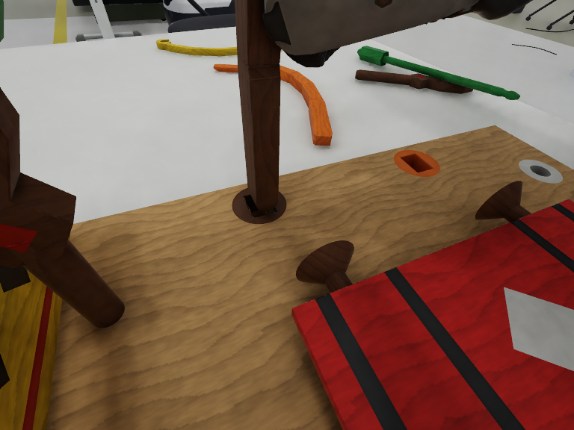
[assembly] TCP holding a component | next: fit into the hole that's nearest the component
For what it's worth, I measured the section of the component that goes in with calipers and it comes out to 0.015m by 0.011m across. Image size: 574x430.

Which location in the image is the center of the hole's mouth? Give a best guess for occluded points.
(259, 203)
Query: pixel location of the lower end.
(262, 201)
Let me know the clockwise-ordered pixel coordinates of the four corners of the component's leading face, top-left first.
(249, 195), (267, 191), (276, 207), (258, 212)
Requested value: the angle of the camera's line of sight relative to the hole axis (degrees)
45.3°
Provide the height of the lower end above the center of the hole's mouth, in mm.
2.3 mm
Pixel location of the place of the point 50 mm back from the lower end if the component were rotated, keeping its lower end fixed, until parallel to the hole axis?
(260, 106)
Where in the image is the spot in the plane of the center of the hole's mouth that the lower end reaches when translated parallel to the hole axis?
(263, 204)
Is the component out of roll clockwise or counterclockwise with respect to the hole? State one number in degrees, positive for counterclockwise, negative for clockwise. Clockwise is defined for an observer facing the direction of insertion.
0.0
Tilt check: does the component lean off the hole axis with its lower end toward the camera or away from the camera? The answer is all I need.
toward
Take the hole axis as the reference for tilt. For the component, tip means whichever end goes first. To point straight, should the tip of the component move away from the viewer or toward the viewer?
away
